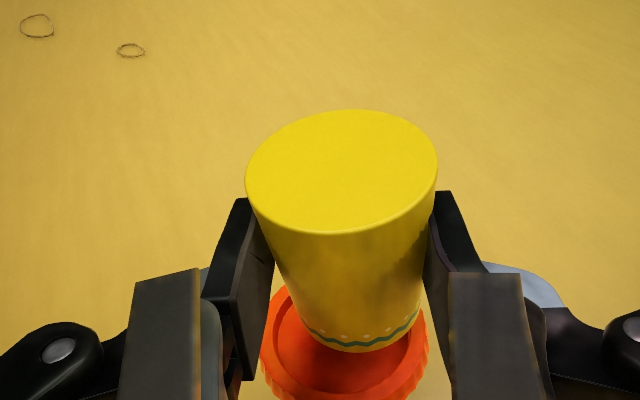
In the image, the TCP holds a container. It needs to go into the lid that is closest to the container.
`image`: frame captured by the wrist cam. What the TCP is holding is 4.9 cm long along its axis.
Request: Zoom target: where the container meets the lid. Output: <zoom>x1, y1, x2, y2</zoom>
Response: <zoom>190, 70, 520, 400</zoom>
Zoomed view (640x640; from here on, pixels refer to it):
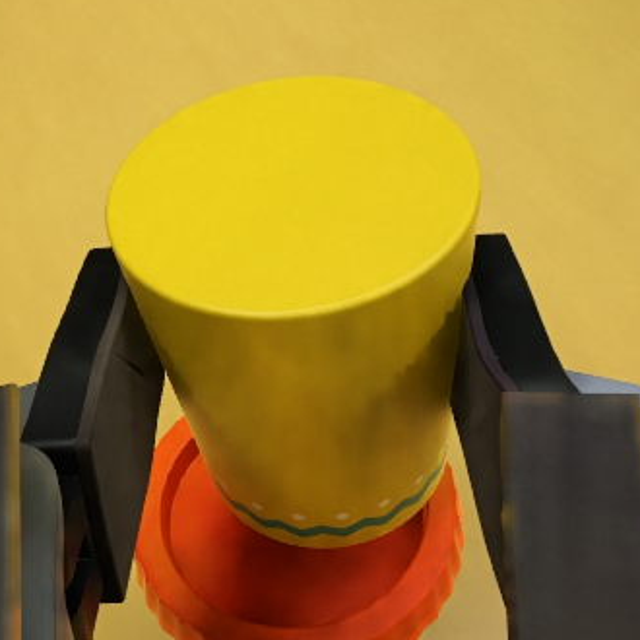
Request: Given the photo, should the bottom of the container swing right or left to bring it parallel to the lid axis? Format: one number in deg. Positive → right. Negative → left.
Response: -2
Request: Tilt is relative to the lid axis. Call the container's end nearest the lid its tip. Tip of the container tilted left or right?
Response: Right
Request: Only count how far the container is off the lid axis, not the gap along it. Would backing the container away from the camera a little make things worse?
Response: Yes
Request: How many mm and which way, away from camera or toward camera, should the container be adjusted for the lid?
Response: 3.7 mm toward the camera.
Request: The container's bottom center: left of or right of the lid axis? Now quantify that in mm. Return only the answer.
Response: Right, 6.0 mm
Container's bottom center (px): [326, 442]
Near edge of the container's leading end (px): [341, 549]
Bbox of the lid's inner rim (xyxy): [163, 393, 426, 626]
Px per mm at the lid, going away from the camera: 5.9
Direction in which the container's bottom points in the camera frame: [0.14, 0.73, 0.67]
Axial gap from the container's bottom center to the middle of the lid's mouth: 7.6 mm
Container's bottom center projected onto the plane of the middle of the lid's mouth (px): [329, 472]
